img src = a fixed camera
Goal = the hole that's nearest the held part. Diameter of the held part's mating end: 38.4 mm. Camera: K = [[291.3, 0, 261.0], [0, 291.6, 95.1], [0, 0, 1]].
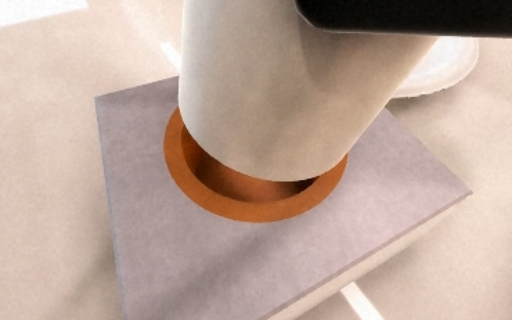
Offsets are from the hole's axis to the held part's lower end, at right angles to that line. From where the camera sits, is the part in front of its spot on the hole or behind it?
in front
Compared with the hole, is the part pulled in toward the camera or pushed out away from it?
Pulled in
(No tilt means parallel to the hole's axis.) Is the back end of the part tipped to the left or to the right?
right
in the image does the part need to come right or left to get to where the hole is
left
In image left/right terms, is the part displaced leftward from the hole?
No
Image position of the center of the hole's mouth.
(257, 131)
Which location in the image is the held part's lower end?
(268, 103)
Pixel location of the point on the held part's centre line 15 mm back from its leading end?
(288, 49)
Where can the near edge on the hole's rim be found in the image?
(250, 202)
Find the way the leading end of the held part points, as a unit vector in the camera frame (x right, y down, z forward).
[-0.24, 0.69, 0.69]
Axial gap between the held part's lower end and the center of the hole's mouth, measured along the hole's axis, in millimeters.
19.6 mm
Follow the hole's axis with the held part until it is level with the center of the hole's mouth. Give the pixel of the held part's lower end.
(263, 154)
